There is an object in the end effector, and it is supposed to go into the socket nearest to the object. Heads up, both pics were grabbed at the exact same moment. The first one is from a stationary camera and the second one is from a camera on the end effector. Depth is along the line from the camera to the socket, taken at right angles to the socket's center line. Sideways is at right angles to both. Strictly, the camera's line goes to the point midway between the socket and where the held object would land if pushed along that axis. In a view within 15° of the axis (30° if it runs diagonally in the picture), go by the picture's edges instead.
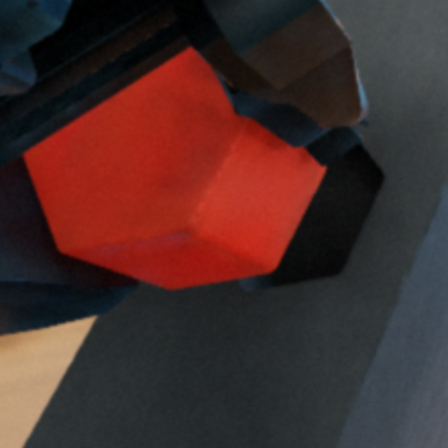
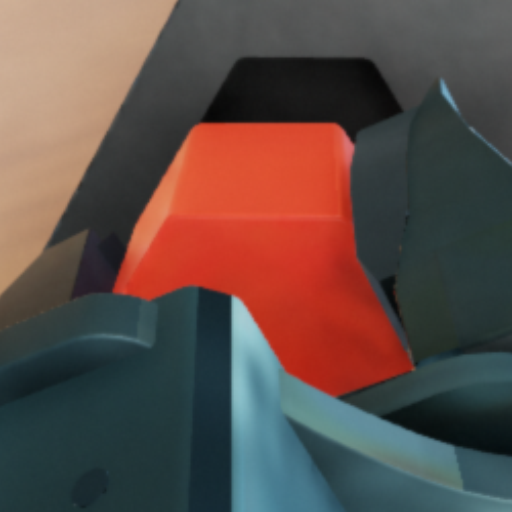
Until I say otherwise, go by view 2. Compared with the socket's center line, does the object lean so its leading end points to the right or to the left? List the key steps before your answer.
Leading end at (269, 232)
20 mm back along its center line: (263, 312)
If it were straight, that would be at (251, 309)
The difference has a component of 11.6 px to the right
At about 9.03 px/mm, that's 11.6 / 9.03 = 1.3 mm
Its tail end leans asin(1.3 / 20) = 4° that way, so its leading end points to the left
Answer: left
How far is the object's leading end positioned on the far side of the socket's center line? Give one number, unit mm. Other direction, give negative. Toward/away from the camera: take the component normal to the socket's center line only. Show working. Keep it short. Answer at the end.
View 2: leading end at (269, 232), socket at (304, 163)
View 1: leading end at (227, 186), socket at (293, 195)
Let g be the gap along the axis, d the offset away from view 2's camera, and s the offset to the right in view 2
s ≈ -2.9 mm
In view 2 it looks 9.4 mm out along the axis: 0.38 g + 0.93 d + 0.02 s = 9.4
In view 1 it looks 10.1 mm out along the axis: 0.53 g - 0.4 d - 0.75 s = 10.1
Solving: g = 17.3 mm, d = 3.1 mm
Answer: 3.1
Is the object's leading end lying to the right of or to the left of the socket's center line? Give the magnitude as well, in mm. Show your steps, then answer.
Leading end at (269, 232), socket at (304, 163)
Gap along the axis ≈ 17.2 mm
Pushed straight in, it lands at (280, 180)
Its miss has a component of 20.1 px to the left
Scale that way ≈ 7.02 px/mm
Offset = 20.1 / 7.02 = 2.9 mm
Answer: 2.9 mm left
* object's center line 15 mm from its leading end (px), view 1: (180, 156)
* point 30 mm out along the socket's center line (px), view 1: (204, 139)
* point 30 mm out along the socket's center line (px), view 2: (287, 259)
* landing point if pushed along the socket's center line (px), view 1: (276, 213)
